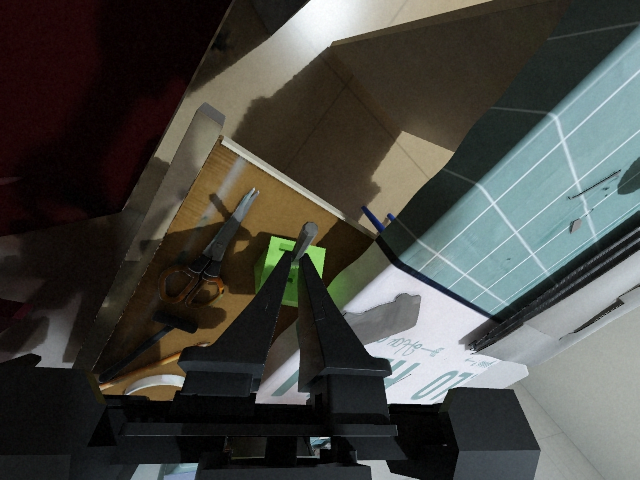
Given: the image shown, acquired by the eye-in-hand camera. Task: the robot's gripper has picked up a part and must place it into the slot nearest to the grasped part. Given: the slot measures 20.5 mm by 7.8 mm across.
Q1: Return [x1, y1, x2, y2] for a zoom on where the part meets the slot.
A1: [240, 220, 340, 320]
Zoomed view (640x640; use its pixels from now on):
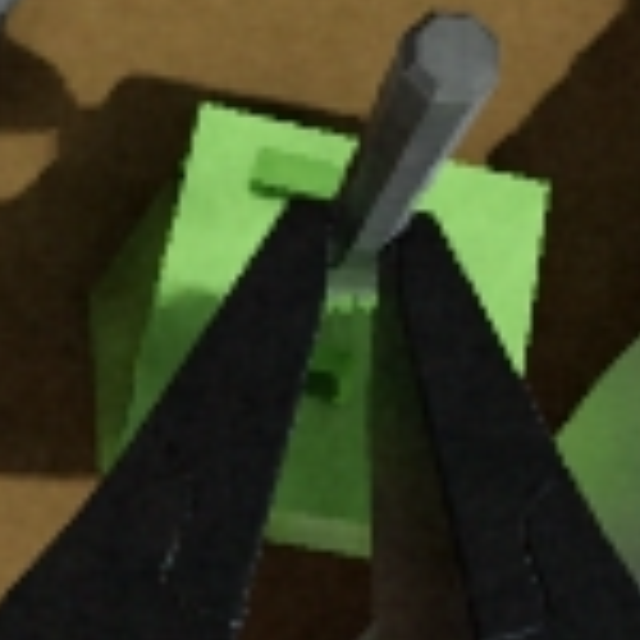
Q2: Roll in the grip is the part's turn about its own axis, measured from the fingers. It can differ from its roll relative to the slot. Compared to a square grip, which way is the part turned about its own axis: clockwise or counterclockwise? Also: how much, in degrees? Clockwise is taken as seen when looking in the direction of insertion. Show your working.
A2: Across its leading end, its midline runs from (258, 297) to (385, 301)
Square in the fingers, that would run from (258, 290) to (384, 307)
So it's rolled about 6° counterclockwise
So: counterclockwise, 6 degrees
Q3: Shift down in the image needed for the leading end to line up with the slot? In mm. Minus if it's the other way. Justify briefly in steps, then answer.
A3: Leading end at (322, 299), slot at (282, 364)
Gap along the axis ≈ 34.8 mm
Pushed straight in, it lands at (283, 361)
Its miss has a component of 3.7 px up in the image
Scale that way ≈ 6.99 px/mm
Offset = 3.7 / 6.99 = 0.5 mm
So: 0.5
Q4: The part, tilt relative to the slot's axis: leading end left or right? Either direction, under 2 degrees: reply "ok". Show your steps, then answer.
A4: Leading end at (322, 299)
50 mm back along its center line: (378, 195)
If it were straight, that would be at (408, 161)
The difference has a component of 29.2 px left
At about 10.93 px/mm, that's 29.2 / 10.93 = 2.7 mm
Its rear end leans asin(2.7 / 50) = 3° that way, so its leading end points right
So: right
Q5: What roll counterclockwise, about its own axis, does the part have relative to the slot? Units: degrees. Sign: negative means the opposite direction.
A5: 10
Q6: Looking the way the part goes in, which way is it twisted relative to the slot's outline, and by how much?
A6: Counterclockwise, 10°
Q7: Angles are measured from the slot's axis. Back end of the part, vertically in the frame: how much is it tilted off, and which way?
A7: 4°, down
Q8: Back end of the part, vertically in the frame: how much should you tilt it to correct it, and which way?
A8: 4°, up
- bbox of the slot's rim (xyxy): [204, 323, 358, 405]
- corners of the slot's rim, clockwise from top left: (216, 323), (358, 352), (348, 405), (204, 377)
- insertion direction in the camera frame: [-0.27, 0.35, 0.90]
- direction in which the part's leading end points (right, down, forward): [-0.22, 0.29, 0.93]
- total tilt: 5 degrees
